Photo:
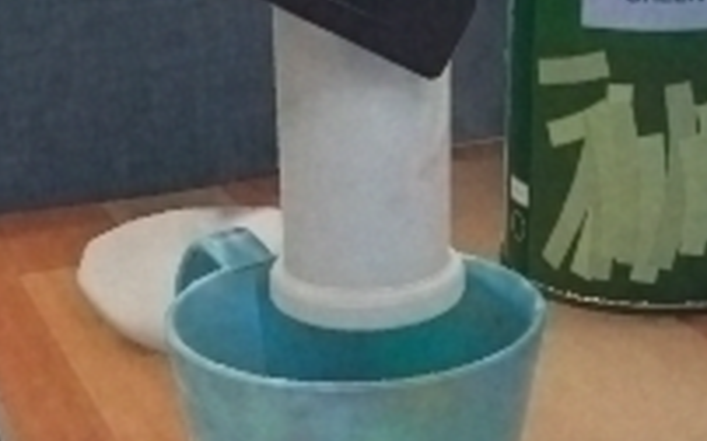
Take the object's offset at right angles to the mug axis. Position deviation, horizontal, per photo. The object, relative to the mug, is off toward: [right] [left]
Right
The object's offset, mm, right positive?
2 mm
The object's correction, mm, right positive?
-2 mm
